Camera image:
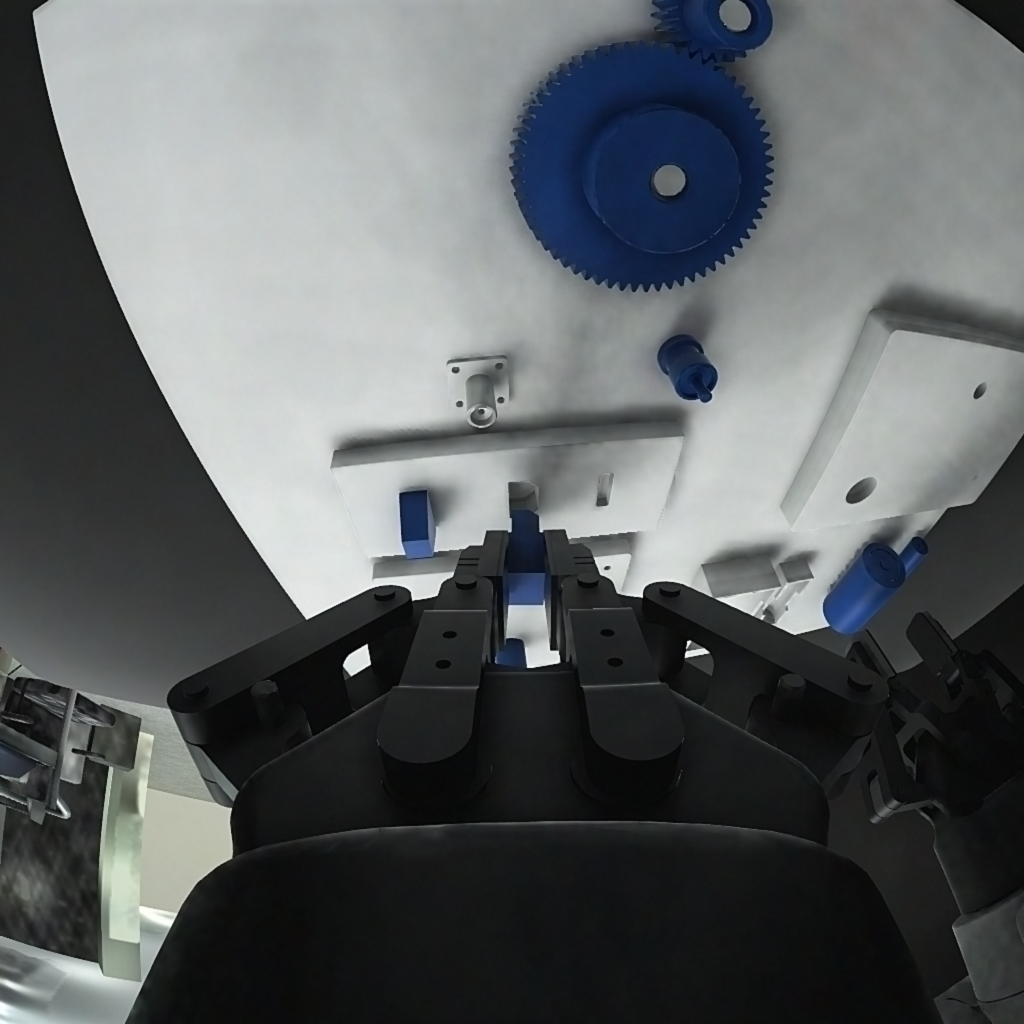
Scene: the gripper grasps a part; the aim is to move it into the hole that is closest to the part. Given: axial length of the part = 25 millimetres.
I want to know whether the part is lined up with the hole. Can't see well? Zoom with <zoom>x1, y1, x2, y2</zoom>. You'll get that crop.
<zoom>410, 400, 610, 600</zoom>
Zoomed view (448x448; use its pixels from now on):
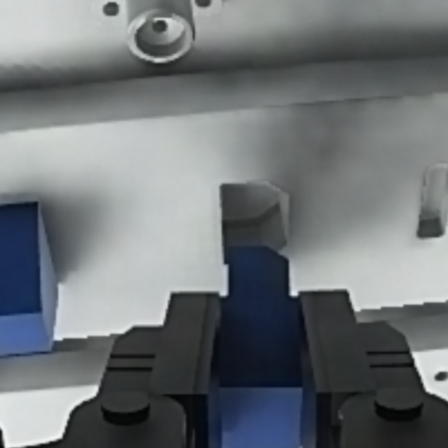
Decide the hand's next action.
Swing the part's tail end 6° to the right, pivoting on its leading end. Shift the part 0.9 mm to the right and 5.1 mm toward the viewer. Then push it straight in.
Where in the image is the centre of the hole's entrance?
(254, 224)
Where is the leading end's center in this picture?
(257, 281)
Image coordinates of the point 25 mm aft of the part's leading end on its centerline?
(260, 423)
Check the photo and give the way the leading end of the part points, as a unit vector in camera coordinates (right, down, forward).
[0.00, -0.79, 0.62]
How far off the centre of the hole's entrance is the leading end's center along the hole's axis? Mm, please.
7.3 mm
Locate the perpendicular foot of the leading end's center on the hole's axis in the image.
(260, 260)
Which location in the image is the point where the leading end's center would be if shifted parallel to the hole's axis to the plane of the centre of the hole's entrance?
(252, 245)
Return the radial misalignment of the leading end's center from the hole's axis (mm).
5.2 mm
